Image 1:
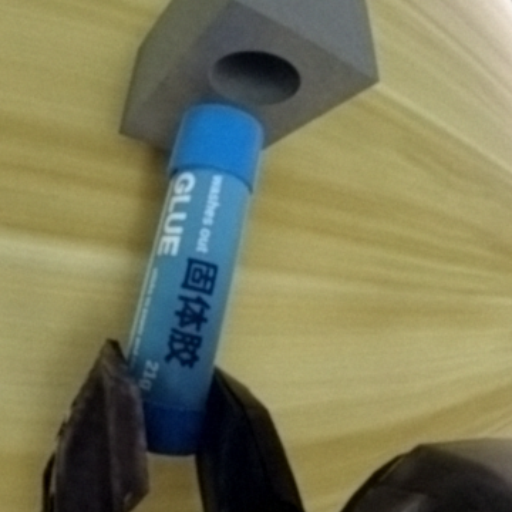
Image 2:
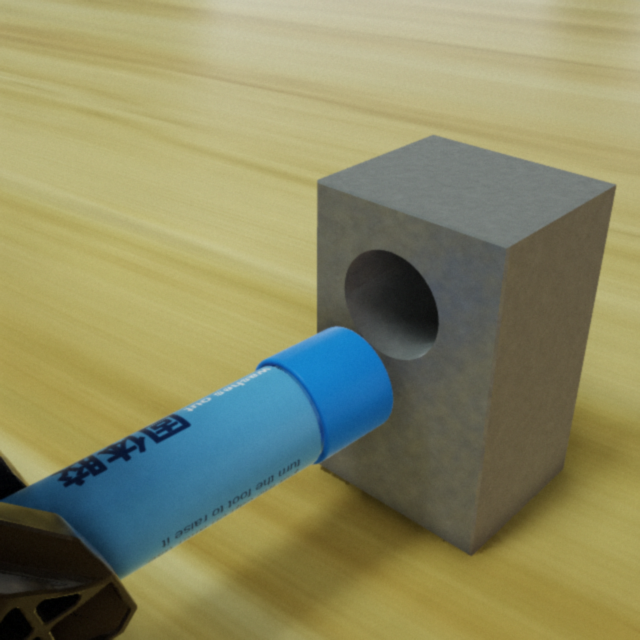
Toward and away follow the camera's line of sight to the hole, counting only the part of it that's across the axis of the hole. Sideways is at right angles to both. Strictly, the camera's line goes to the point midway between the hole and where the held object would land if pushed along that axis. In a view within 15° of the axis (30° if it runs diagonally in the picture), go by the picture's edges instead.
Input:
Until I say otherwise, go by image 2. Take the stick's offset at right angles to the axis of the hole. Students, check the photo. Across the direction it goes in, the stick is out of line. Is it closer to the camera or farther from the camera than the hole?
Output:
Farther

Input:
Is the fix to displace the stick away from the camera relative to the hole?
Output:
No

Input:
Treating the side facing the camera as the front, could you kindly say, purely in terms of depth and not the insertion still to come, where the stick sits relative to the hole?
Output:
Behind it

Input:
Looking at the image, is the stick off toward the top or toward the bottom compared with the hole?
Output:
It's off toward the bottom of the image.

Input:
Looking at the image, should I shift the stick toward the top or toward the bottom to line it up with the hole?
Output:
Shift it toward the top of the image.

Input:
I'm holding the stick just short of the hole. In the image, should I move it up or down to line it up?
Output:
up

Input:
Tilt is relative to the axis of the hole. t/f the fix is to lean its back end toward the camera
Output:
true
